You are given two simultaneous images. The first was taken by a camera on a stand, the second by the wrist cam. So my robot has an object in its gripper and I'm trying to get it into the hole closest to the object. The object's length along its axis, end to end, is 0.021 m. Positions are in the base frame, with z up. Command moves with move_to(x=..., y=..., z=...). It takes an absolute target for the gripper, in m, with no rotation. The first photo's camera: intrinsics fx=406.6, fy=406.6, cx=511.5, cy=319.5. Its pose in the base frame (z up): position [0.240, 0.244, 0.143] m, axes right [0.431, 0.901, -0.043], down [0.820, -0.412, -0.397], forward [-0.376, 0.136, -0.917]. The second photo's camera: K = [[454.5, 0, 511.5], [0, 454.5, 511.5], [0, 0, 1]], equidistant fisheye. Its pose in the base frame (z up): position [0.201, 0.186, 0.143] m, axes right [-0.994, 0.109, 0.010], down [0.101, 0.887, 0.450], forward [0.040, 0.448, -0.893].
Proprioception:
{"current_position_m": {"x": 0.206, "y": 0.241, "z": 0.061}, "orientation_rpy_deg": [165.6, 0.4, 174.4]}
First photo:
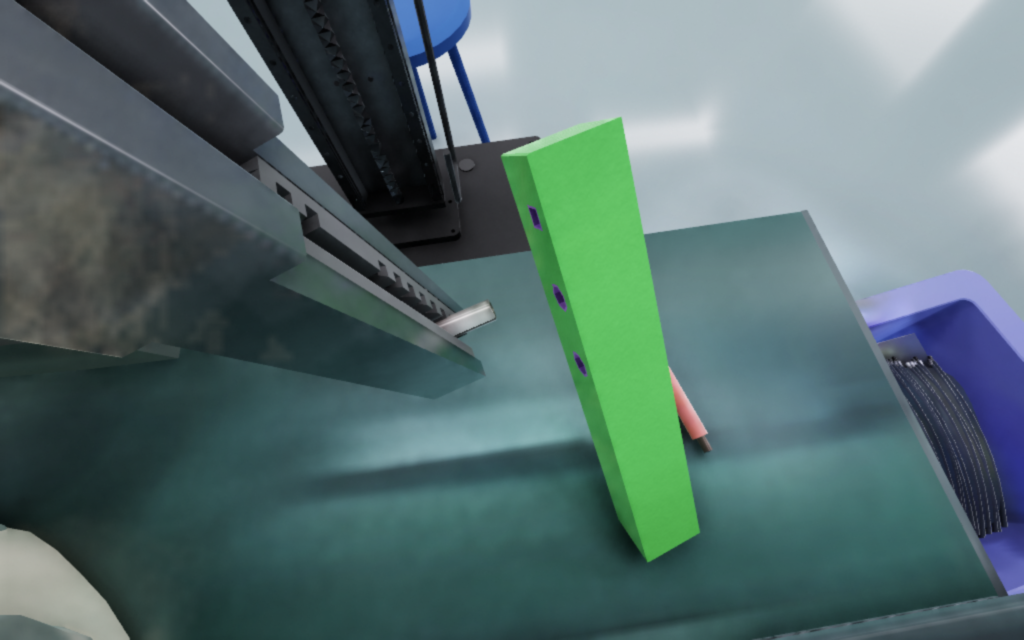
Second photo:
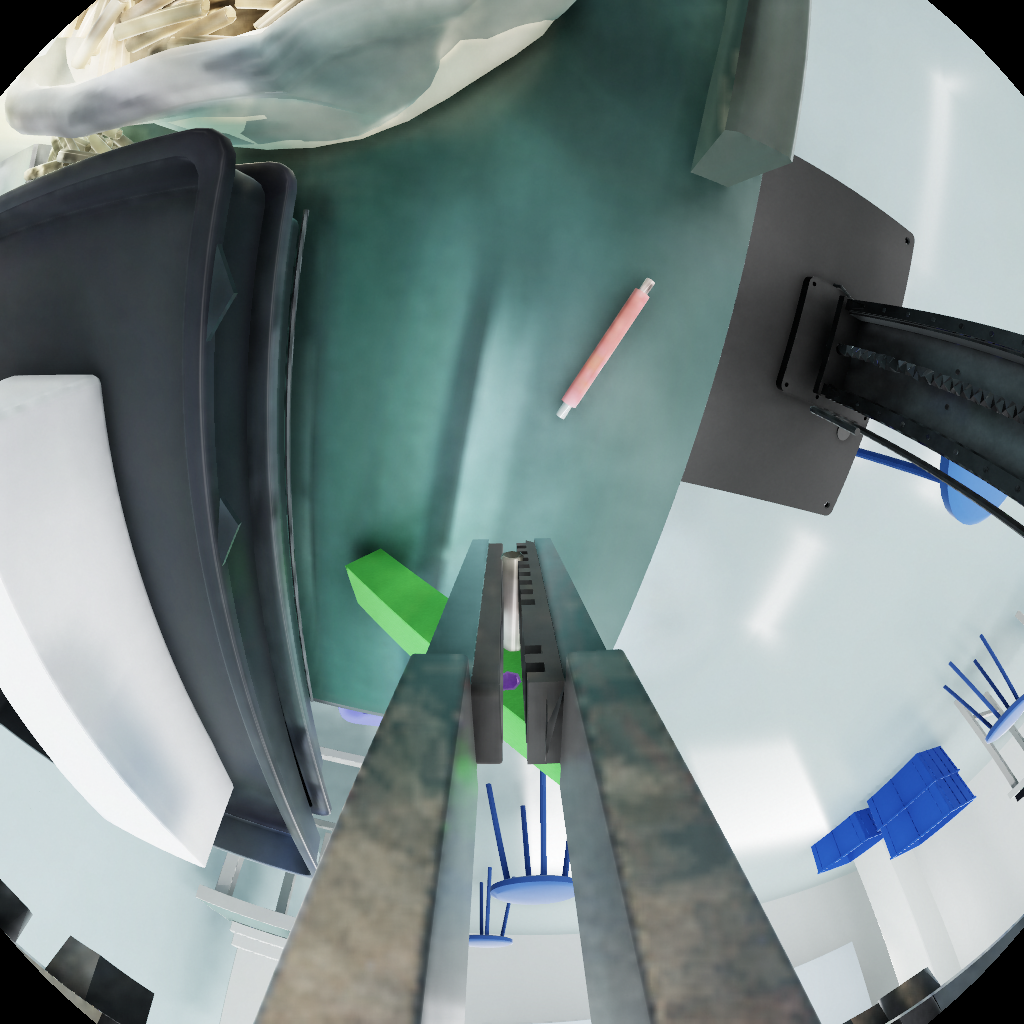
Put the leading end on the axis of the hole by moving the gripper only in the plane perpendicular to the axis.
move_to(x=0.209, y=0.241, z=0.059)
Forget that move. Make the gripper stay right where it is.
move_to(x=0.206, y=0.241, z=0.061)
